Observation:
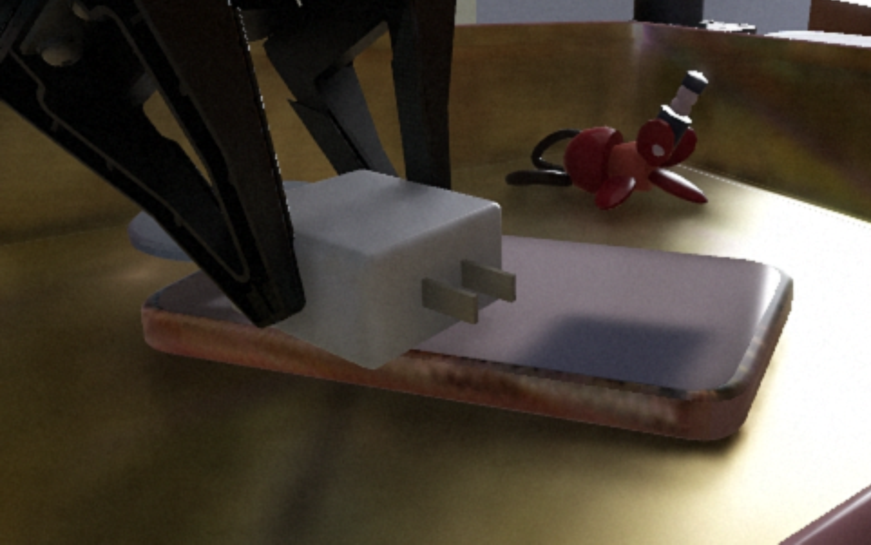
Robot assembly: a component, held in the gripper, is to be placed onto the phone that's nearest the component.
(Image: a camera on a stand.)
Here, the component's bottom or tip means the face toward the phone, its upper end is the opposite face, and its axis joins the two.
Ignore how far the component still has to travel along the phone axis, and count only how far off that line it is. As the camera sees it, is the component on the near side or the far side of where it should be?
the near side
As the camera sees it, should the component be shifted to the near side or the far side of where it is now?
the far side
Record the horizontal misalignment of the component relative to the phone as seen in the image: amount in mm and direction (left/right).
28.8 mm left
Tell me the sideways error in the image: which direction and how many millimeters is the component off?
Left, 28.8 mm
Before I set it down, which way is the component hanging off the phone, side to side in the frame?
Left
